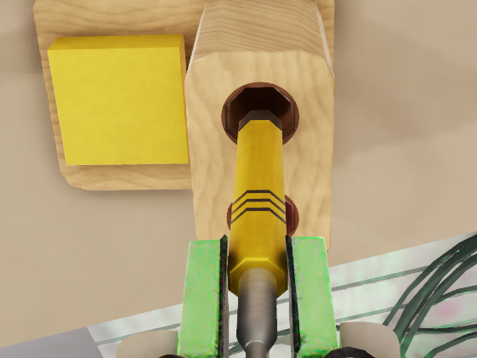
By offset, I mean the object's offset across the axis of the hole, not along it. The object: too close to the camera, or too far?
Too far
